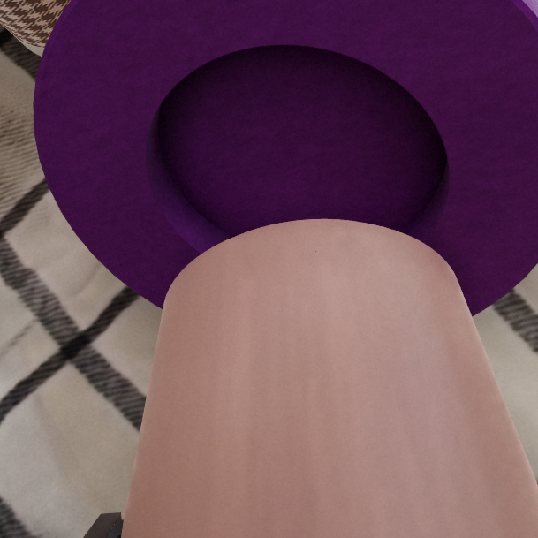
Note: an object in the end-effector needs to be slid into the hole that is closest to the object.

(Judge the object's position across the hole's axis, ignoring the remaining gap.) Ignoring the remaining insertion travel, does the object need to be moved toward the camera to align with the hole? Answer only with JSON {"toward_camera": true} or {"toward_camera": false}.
{"toward_camera": true}
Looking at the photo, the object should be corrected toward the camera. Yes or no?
Yes
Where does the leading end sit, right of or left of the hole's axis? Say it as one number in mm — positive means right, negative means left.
7.6
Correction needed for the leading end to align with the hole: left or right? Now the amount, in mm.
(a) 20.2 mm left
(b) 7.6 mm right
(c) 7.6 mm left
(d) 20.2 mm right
c
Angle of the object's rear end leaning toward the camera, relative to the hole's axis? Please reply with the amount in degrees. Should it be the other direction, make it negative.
-6
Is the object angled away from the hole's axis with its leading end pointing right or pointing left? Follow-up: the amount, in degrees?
left, 11°
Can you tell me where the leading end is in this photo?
[310, 309]
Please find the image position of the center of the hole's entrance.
[293, 183]
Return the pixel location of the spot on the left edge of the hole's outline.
[145, 159]
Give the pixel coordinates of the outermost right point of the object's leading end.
[451, 311]
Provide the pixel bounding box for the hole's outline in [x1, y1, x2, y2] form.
[146, 44, 448, 287]
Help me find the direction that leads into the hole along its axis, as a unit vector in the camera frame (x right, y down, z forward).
[0.16, -0.69, 0.70]
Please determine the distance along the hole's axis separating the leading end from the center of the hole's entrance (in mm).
20.6 mm
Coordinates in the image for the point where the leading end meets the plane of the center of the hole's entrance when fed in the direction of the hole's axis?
[319, 240]
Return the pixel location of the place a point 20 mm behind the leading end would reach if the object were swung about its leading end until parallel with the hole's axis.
[298, 390]
